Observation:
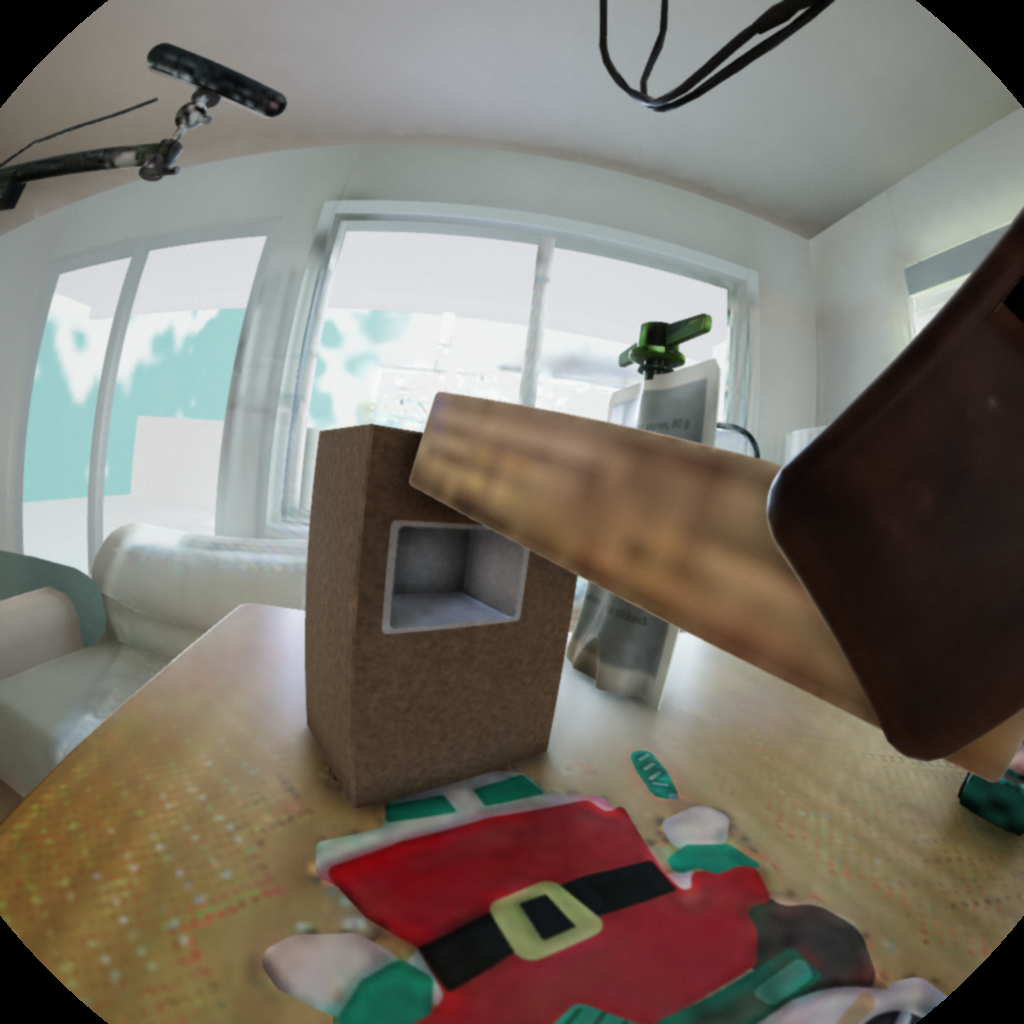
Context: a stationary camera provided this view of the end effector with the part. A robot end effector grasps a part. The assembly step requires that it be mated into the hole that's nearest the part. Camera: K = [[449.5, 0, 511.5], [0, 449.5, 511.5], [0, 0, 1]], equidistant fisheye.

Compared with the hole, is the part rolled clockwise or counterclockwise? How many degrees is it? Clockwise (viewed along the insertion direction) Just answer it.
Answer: Clockwise, 5°
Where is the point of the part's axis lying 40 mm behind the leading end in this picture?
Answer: (704, 534)
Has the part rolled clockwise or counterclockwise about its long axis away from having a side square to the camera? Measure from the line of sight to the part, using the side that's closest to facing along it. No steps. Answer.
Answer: Counterclockwise
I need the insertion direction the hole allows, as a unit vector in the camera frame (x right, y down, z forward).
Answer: [-0.62, -0.13, 0.77]
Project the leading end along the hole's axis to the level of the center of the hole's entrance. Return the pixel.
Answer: (471, 453)
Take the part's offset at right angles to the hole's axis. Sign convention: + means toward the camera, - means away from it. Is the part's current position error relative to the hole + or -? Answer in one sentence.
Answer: The error is +.
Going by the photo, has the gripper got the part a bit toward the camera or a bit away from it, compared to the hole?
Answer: A bit toward the camera, 5 mm.
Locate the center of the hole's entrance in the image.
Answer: (463, 577)
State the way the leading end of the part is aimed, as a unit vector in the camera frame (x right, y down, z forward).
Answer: [-0.63, -0.30, 0.72]
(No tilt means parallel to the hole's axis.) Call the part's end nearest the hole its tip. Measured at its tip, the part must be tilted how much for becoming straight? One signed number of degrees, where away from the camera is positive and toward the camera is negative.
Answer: +4°
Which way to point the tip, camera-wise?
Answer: Away from the camera.
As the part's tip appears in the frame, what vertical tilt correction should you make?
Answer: Tip tilted down
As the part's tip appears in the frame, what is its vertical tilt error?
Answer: Tip tilted up
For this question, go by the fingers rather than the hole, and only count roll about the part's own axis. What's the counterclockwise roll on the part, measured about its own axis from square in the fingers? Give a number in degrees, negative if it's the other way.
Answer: -6
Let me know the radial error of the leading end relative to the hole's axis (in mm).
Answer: 22 mm
